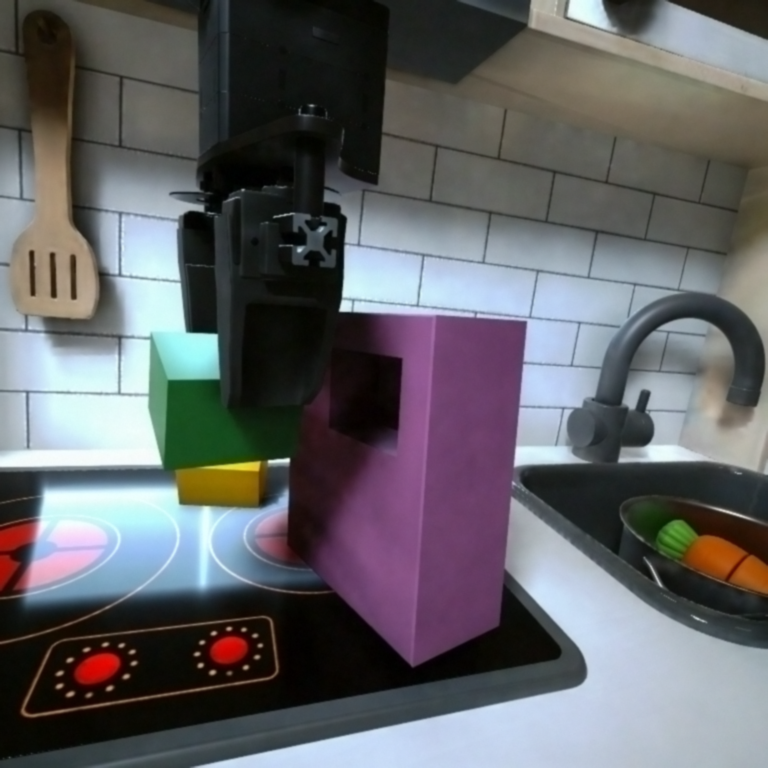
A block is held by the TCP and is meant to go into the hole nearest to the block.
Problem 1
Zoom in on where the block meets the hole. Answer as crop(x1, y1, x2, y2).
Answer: crop(120, 210, 470, 560)
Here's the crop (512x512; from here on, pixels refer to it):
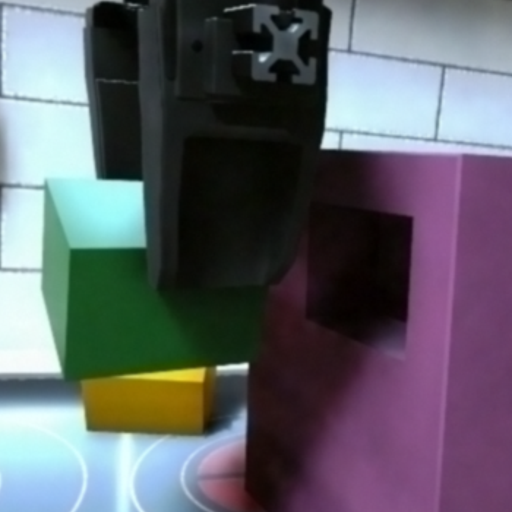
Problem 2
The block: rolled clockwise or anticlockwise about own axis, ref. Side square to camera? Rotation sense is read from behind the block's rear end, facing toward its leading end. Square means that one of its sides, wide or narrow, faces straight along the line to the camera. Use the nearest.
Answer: clockwise
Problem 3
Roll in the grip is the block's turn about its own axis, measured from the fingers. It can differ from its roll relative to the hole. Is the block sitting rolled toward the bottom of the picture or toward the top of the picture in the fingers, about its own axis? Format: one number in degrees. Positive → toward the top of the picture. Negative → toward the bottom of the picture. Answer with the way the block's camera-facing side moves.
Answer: -10
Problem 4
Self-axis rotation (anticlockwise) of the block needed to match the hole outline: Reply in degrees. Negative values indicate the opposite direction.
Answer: 15
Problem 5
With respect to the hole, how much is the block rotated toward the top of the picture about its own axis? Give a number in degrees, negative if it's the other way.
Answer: -15
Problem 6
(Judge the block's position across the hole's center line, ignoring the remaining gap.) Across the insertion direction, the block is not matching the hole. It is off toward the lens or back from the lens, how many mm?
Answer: Back from the lens, 9.2 mm.
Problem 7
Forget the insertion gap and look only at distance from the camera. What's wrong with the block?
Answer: Too far from the camera.
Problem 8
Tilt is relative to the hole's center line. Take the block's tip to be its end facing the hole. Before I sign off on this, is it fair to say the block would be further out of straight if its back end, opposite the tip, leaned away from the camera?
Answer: Yes
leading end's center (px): (235,267)
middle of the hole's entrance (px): (352,273)
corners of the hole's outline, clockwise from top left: (310,200), (413,216), (404,361), (305,318)
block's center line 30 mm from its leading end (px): (89,270)
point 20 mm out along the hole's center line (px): (274,278)
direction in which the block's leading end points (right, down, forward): [0.85, -0.01, 0.53]
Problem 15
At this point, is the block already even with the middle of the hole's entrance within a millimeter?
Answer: no
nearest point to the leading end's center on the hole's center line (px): (253,279)
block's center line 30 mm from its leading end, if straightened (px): (92,273)
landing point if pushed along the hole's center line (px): (331,262)
